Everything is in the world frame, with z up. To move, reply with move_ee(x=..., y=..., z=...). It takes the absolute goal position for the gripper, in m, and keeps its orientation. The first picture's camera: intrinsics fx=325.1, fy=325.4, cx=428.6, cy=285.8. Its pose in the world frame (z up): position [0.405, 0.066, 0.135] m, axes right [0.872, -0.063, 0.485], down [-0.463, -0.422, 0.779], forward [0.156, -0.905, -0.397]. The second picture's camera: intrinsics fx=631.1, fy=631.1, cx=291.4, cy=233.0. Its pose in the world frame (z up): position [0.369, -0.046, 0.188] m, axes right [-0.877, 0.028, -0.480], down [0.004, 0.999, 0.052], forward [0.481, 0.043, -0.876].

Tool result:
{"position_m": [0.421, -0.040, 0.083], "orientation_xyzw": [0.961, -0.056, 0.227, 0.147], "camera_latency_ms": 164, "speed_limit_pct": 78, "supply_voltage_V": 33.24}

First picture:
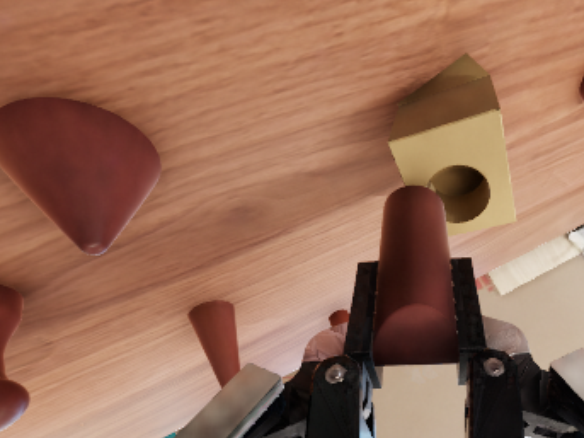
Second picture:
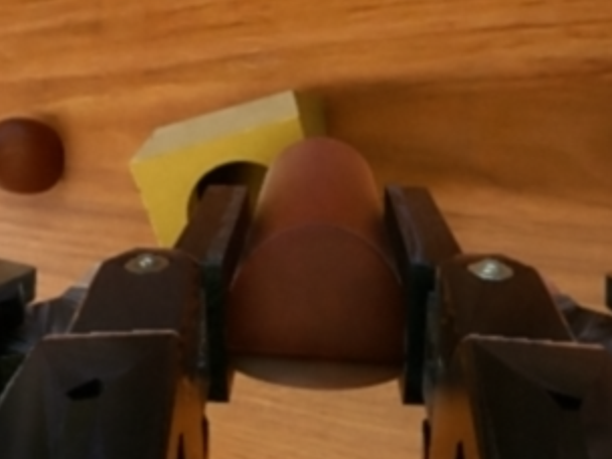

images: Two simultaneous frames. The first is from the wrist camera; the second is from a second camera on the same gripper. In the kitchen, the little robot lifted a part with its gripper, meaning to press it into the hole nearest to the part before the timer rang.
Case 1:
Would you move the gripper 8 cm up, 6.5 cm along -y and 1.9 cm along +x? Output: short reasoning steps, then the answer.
Now at [0.421, -0.040, 0.083]
Move by [0.019, -0.065, 0.080]
x: 0.421 + 0.019 = 0.440
y: -0.040 - 0.065 = -0.105
z: 0.083 + 0.080 = 0.163
Answer: move_ee(x=0.440, y=-0.105, z=0.163)
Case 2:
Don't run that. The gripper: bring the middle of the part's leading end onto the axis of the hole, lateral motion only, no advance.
move_ee(x=0.438, y=-0.034, z=0.091)
